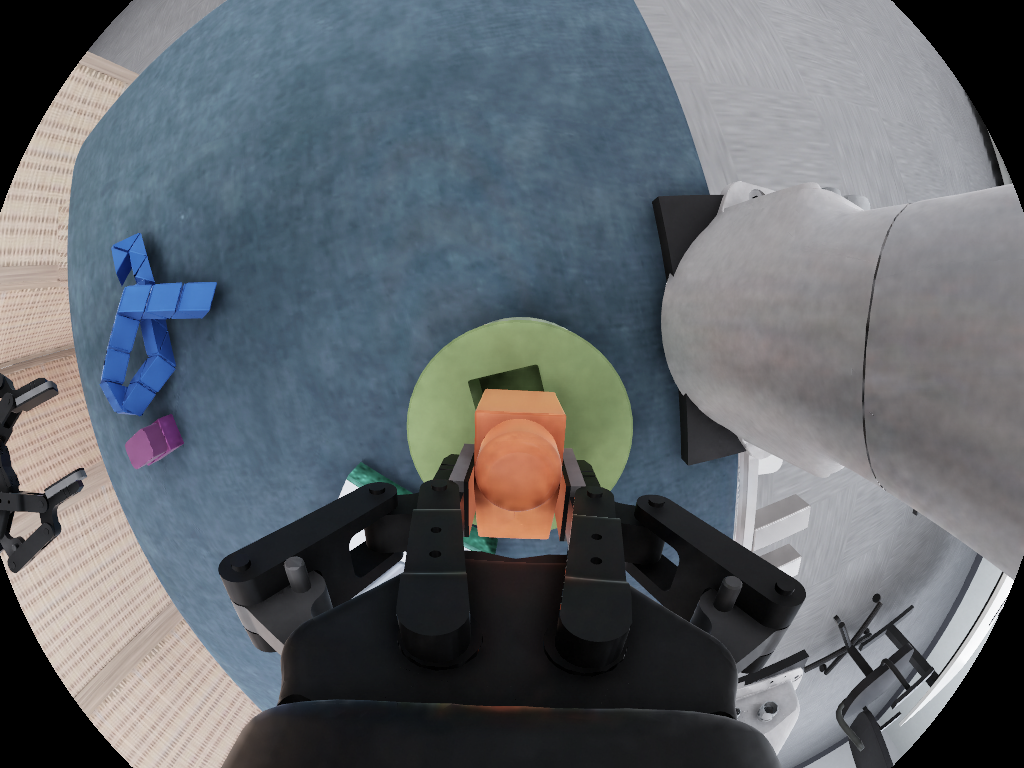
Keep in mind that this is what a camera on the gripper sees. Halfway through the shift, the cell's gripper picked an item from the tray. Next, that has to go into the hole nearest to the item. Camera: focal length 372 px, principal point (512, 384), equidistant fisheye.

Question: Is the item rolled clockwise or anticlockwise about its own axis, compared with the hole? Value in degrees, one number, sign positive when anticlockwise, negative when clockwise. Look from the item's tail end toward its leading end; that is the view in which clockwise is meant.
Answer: -16.3
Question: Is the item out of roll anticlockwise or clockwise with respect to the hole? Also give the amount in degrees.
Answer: clockwise, 16.3°
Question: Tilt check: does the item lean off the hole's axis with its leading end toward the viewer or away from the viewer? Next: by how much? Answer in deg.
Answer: away, 1.0°
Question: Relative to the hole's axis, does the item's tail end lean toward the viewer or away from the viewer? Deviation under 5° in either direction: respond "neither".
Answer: neither
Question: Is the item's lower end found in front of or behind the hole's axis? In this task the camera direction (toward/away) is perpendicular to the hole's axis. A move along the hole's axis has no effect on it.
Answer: behind
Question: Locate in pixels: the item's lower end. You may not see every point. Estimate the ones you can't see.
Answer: (517, 458)
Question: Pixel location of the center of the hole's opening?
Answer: (519, 438)
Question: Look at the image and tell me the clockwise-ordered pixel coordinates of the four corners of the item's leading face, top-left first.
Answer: (484, 388), (556, 391), (546, 519), (482, 516)
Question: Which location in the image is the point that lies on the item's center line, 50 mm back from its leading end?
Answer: (514, 514)
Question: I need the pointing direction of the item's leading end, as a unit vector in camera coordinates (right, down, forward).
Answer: [0.03, -0.19, 0.98]
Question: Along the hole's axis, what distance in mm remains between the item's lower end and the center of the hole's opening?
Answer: 11.9 mm
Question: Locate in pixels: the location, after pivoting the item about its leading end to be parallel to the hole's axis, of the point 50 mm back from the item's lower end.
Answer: (513, 516)
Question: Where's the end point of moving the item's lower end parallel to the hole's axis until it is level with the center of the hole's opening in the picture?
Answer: (518, 448)
